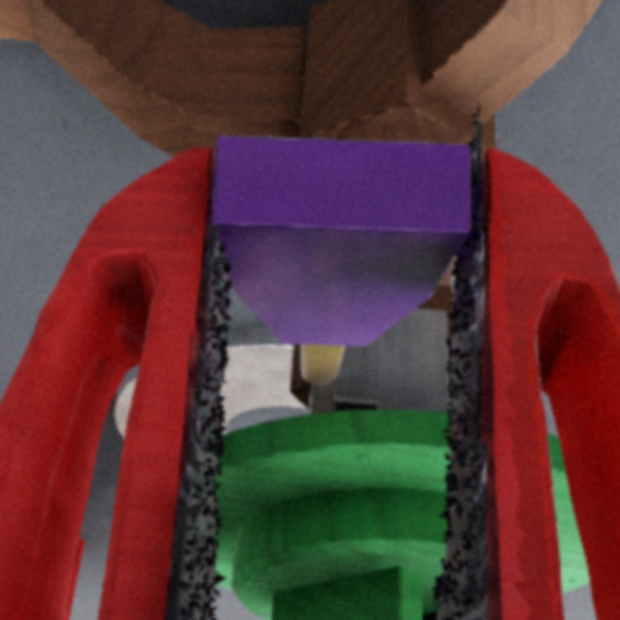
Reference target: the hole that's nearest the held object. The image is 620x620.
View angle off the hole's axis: 27°
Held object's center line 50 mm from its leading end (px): (330, 279)
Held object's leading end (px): (318, 367)
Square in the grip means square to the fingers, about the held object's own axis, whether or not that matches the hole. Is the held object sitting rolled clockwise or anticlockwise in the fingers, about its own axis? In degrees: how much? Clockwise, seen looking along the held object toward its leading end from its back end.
Anticlockwise, 1°
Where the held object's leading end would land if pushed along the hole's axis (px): (316, 383)
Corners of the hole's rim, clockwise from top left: (336, 399), (377, 402), (376, 439), (334, 436)
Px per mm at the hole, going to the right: 7.1
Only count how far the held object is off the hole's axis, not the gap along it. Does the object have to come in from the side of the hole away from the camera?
Yes
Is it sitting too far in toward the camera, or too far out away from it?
Too far out away from it
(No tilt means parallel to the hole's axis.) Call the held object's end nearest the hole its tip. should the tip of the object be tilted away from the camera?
no
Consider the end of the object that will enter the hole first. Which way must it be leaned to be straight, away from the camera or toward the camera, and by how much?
Toward the camera, 21°
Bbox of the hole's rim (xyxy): [334, 399, 377, 439]
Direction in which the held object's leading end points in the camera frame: [-0.02, 0.19, 0.98]
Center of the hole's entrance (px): (356, 419)
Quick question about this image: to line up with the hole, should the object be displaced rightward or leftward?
It should be displaced rightward.
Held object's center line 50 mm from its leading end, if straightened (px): (356, 105)
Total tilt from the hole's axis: 21°
